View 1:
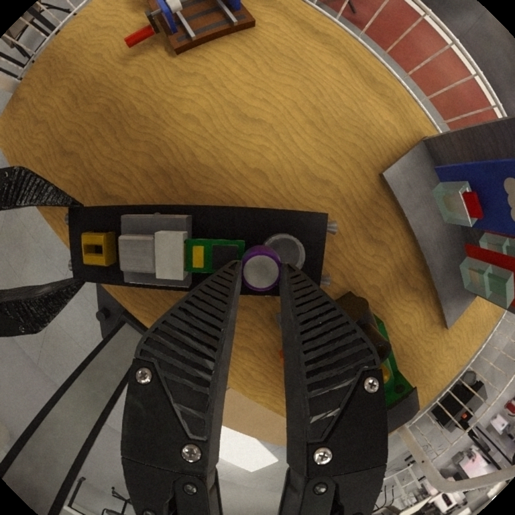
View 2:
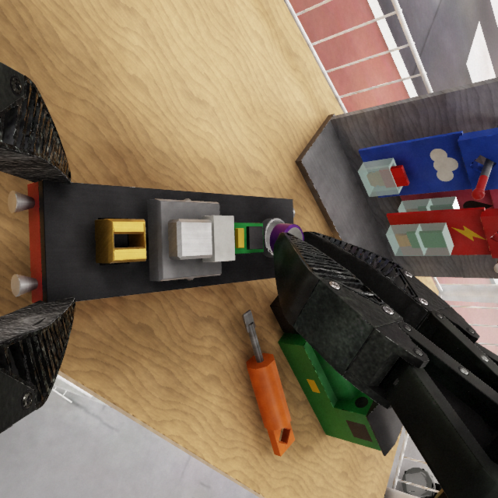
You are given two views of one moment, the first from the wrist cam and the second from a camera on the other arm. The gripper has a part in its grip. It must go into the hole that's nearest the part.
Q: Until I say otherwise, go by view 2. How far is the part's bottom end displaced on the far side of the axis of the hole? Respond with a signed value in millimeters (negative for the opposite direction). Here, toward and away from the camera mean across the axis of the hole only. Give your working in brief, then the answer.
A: View 2: leading end at (280, 239), hole at (277, 237)
View 1: leading end at (260, 263), hole at (283, 257)
Let g be the gap along the axis, d the offset away from view 2's camera, and s the offset downward in view 2
s ≈ 1.2 mm
In view 2 it looks 1.3 mm out along the axis: 0.78 g + 0.63 d = 1.3
In view 1 it looks -10.1 mm across the axis (right is positive): 0.76 d - 0.64 s = -10.1
Solving: g = 11.6 mm, d = -12.3 mm
Answer: -12.3

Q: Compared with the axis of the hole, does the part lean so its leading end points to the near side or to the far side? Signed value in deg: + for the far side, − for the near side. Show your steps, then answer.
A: Leading end at (280, 239)
10 mm back along its center line: (294, 241)
If it were straight, that would be at (294, 239)
The difference has a component of 0.6 px to the near side
At about 1.13 px/mm, that's 0.6 / 1.13 = 0.5 mm
Its rear end leans asin(0.5 / 10) = 3° that way, so its leading end points to the far side
Answer: 3
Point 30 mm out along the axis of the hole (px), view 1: (295, 273)
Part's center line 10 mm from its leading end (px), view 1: (261, 272)
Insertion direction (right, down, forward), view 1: [-0.05, -0.22, 0.97]
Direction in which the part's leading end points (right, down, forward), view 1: [0.01, -0.31, 0.95]
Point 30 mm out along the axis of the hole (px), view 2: (320, 235)
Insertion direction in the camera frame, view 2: [-0.74, 0.01, 0.67]
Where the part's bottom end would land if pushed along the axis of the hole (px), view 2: (264, 240)
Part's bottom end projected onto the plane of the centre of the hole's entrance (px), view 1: (259, 258)

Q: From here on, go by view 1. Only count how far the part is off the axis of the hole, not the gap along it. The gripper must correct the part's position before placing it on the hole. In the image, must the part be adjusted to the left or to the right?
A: To the right

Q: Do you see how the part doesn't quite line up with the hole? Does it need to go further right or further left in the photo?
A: It needs to go further right.
